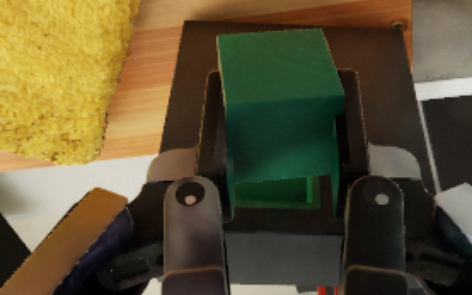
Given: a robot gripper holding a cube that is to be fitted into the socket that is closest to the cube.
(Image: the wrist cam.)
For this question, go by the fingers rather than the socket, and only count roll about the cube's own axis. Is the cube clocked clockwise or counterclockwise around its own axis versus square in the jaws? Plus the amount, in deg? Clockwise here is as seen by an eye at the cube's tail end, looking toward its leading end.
8 degrees counterclockwise
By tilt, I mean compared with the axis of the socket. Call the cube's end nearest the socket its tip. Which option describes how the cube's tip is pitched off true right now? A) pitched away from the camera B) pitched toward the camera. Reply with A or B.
B
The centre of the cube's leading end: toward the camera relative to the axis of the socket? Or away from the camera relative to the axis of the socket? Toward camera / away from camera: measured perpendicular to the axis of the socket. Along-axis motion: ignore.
toward
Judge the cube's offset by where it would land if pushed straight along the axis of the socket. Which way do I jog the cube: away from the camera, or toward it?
away
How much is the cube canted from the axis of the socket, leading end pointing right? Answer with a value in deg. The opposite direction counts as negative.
1
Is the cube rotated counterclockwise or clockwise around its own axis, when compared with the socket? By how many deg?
9 degrees counterclockwise
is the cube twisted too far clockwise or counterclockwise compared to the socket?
counterclockwise
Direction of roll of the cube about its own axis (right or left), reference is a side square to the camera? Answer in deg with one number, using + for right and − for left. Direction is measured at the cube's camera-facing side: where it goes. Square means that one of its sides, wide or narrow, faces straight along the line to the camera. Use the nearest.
9
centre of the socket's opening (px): (262, 160)
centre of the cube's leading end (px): (275, 142)
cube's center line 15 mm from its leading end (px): (276, 104)
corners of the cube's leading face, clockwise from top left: (221, 113), (314, 106), (334, 174), (230, 185)
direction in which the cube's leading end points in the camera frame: [-0.04, 0.69, 0.72]
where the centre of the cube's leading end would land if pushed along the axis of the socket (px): (273, 175)
